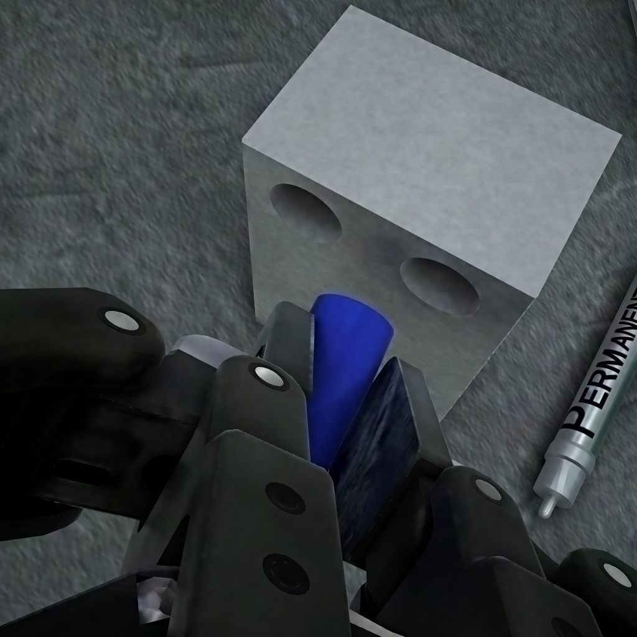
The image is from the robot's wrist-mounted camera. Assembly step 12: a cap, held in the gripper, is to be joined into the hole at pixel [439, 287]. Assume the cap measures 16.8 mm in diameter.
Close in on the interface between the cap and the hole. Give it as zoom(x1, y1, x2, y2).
zoom(200, 80, 570, 450)
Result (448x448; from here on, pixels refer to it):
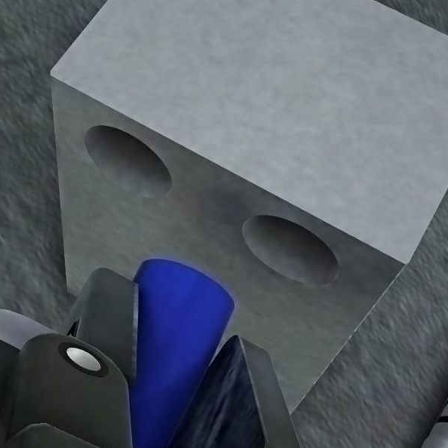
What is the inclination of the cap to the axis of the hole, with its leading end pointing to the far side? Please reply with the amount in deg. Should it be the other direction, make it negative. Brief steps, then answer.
If it were straight, the cap would be seen about 67° from end-on
It's seen about 71° from end-on
Its rear end leans 71 - 67 = 4° to the far side, so its leading end points to the near side
So: -4
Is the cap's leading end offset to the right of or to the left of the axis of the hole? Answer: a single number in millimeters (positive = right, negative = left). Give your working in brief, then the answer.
Leading end at (188, 284), hole at (289, 251)
Gap along the axis ≈ 16.0 mm
Pushed straight in, it lands at (235, 210)
Its miss has a component of 67.1 px left
Scale that way ≈ 5.98 px/mm
Offset = 67.1 / 5.98 = 11.2 mm
So: -11.2
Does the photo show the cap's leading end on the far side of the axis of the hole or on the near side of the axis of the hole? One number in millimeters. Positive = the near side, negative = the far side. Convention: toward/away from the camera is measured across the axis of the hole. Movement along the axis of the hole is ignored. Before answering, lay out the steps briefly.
Leading end at (188, 284), hole at (289, 251)
Gap along the axis ≈ 16.0 mm
Pushed straight in, it lands at (235, 210)
Its miss has a component of 7.3 px to the near side
Scale that way ≈ 2.92 px/mm
Offset = 7.3 / 2.92 = 2.5 mm
So: +2.5
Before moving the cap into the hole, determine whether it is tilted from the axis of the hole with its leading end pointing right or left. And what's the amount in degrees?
left, 6°
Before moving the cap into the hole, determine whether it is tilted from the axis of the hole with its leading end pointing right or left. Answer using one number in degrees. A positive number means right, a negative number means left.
-6
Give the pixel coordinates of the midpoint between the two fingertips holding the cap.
(147, 361)
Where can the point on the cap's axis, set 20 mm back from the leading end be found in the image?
(134, 395)
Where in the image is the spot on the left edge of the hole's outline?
(243, 223)
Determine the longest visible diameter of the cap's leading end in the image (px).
104 px
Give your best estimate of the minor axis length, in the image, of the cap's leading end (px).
34 px
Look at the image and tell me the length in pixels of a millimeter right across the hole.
6.0
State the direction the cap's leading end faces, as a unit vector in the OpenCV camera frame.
[0.43, -0.85, 0.30]
